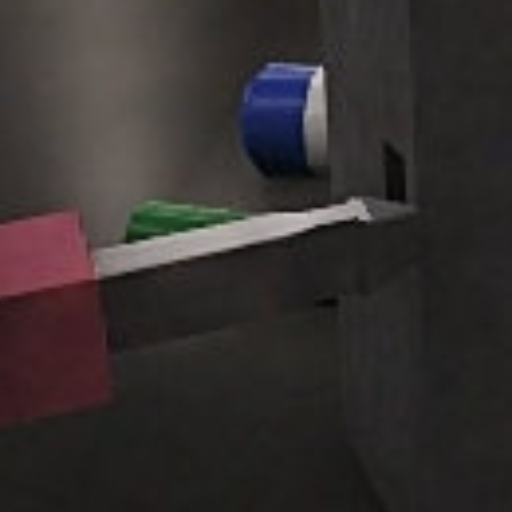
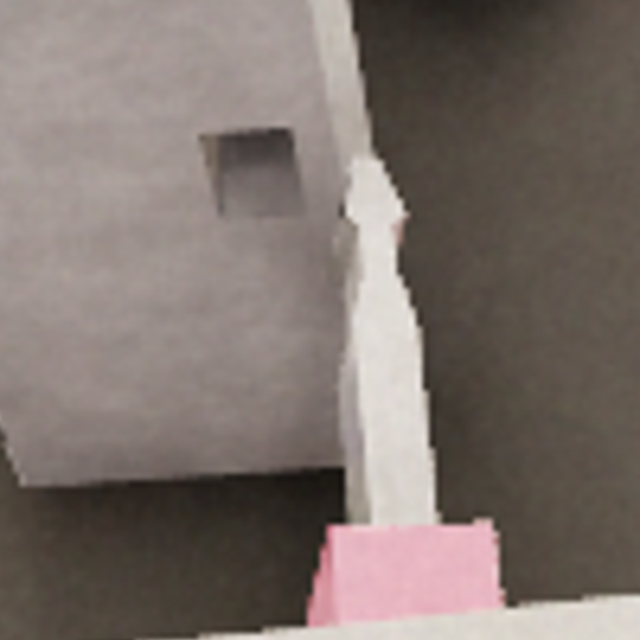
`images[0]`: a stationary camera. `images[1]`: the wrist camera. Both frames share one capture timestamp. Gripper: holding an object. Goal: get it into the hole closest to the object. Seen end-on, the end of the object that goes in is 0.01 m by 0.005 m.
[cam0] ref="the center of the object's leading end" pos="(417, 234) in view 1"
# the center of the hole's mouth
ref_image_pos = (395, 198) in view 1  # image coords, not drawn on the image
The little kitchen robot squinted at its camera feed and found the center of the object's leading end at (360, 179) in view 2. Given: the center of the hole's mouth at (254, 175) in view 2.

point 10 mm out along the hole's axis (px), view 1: (311, 212)
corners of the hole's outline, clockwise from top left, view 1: (383, 137), (404, 158), (408, 260), (387, 235)
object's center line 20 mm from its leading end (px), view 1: (239, 272)
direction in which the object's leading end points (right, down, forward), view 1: [0.96, -0.18, 0.23]
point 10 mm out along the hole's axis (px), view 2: (254, 279)
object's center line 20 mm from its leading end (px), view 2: (380, 394)
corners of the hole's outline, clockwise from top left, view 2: (198, 133), (290, 127), (308, 214), (220, 221)
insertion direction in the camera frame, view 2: [-0.02, -0.86, 0.51]
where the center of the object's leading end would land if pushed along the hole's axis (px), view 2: (360, 173)
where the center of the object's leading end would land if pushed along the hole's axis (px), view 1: (422, 233)
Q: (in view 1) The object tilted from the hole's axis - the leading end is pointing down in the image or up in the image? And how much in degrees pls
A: 2.6 degrees up
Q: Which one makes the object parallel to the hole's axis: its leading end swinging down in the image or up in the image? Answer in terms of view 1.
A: down
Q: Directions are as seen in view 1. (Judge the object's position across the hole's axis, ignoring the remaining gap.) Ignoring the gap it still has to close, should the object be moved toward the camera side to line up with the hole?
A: No
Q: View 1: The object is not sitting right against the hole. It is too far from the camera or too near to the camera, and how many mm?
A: Too near to the camera, by 7.3 mm.
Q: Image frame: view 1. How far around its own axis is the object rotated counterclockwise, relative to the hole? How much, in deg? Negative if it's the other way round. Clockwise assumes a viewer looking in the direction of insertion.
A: -12.6
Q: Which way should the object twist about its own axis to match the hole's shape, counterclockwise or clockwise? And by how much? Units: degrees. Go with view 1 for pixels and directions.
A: 12.6 degrees counterclockwise
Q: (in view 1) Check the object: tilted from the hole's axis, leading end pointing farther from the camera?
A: yes
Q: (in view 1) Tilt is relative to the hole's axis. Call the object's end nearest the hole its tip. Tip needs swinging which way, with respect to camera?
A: Toward the camera.
